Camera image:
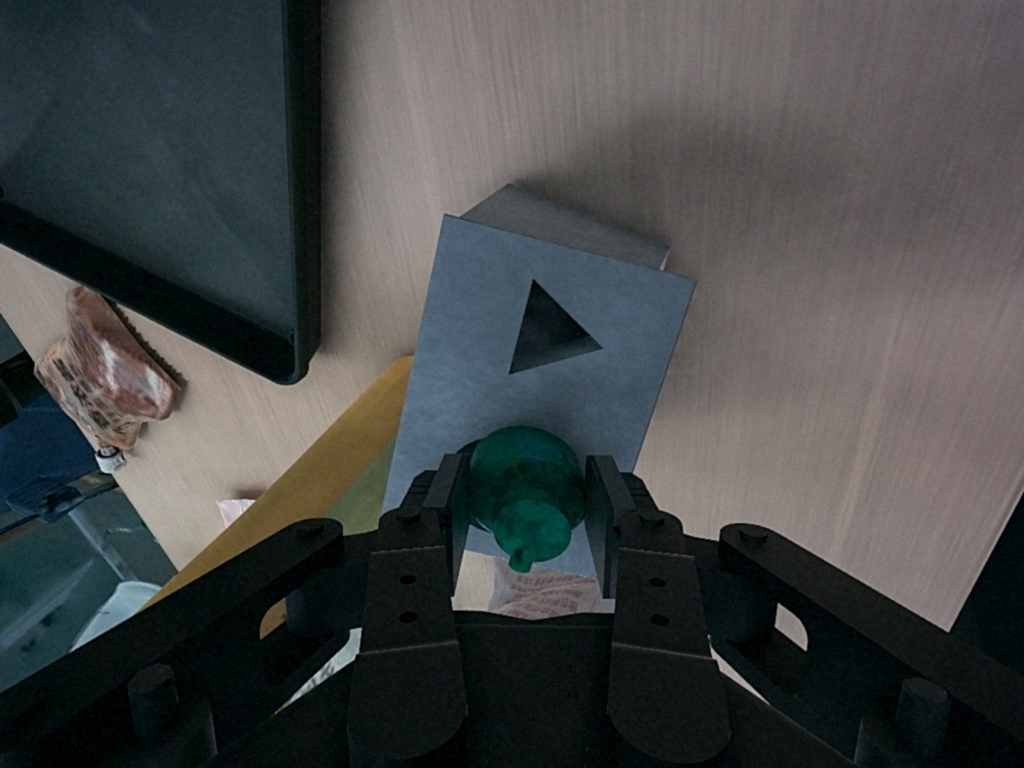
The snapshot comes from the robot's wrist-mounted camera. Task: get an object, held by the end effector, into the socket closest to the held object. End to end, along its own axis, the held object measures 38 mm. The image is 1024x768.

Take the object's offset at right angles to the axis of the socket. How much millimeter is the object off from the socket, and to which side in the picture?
6.5 mm to the right
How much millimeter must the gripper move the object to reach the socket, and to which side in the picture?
6.5 mm to the left
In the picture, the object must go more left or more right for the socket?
More left
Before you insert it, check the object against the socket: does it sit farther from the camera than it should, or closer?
Closer
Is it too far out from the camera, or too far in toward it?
Too far in toward the camera, 5.9 mm.
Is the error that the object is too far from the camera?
No
